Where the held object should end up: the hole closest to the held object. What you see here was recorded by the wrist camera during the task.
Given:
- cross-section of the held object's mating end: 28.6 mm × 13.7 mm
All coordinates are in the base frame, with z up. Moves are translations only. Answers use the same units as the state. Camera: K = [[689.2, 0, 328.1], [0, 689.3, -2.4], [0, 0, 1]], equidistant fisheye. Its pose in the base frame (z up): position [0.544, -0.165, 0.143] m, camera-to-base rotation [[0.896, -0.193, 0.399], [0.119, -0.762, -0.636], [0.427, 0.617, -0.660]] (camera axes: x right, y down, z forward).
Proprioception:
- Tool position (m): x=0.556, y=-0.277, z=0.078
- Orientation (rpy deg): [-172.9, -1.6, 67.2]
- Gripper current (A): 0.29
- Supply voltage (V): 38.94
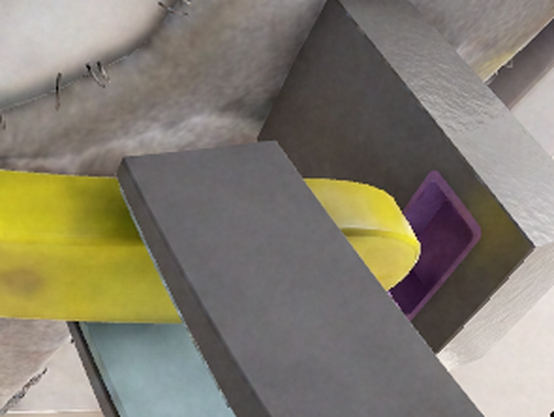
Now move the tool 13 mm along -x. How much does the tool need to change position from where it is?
x=-0.013, y=0.000, z=0.000
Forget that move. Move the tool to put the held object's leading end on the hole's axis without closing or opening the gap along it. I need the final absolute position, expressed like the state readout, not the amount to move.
x=0.554, y=-0.283, z=0.076
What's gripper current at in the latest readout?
0.29 A
